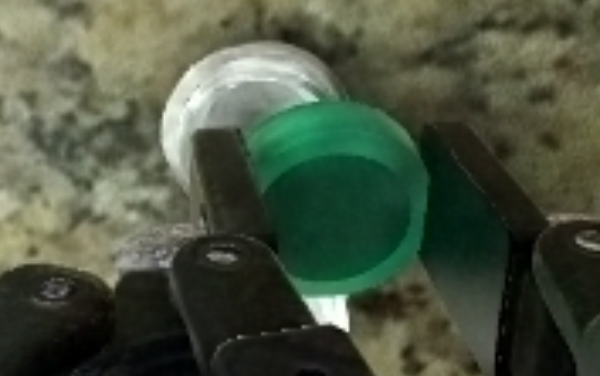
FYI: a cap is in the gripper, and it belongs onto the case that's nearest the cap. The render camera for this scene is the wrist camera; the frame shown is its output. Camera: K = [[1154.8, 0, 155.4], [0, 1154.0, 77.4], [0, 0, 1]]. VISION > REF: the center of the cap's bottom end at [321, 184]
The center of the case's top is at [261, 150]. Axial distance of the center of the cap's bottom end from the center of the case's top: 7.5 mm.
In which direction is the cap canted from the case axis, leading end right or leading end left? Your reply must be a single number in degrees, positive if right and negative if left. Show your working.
Leading end at [321, 184]
10 mm back along its center line: [333, 224]
If it were straight, that would be at [328, 216]
The difference has a component of 4.0 px right
At about 6.9 px/mm, that's 4.0 / 6.9 = 0.6 mm
Its back end leans asin(0.6 / 10) = 3° that way, so its leading end points left
=> -3
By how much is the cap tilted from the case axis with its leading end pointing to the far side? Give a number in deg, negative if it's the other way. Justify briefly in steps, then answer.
If it were straight, the cap would be seen about 29° from end-on
It's seen about 37° from end-on
Its back end leans 37 - 29 = 8° to the far side, so its leading end points to the near side
=> -8
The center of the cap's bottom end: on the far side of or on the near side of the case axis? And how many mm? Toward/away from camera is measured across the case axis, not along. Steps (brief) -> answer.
Leading end at [321, 184], case at [261, 150]
Gap along the axis ≈ 7.5 mm
Pushed straight on, it lands at [316, 162]
Its miss has a component of 21.0 px to the far side
Scale that way ≈ 5.6 px/mm
Offset = 21.0 / 5.6 = 3.8 mm
=> 3.8 mm to the far side
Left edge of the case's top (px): [178, 163]
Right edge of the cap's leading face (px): [420, 164]
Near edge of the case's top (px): [247, 73]
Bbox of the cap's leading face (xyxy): [221, 99, 420, 262]
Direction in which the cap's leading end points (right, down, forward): [-0.06, -0.50, 0.86]
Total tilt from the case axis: 9°
